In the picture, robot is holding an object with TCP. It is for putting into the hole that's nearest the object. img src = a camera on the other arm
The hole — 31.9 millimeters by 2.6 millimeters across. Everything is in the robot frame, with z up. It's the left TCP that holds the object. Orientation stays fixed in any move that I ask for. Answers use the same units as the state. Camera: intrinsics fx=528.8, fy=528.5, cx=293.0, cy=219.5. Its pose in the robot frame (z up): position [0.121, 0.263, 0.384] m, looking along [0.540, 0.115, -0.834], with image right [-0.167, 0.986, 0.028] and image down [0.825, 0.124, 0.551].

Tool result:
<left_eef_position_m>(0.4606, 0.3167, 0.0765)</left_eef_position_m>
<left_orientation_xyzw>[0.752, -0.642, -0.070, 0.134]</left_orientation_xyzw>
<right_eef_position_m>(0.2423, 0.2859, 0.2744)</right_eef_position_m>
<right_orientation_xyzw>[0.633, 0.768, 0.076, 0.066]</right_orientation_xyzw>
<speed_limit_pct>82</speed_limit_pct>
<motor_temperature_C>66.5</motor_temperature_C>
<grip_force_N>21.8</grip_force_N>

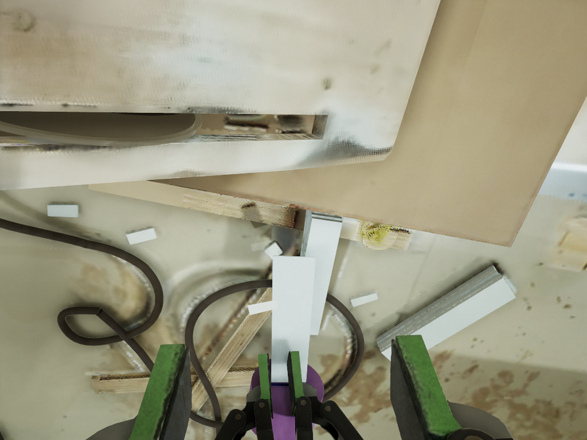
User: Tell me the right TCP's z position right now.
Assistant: 0.2744
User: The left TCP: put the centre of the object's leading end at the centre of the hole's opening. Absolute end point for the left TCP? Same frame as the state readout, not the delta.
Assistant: (0.4624, 0.3164, 0.0783)
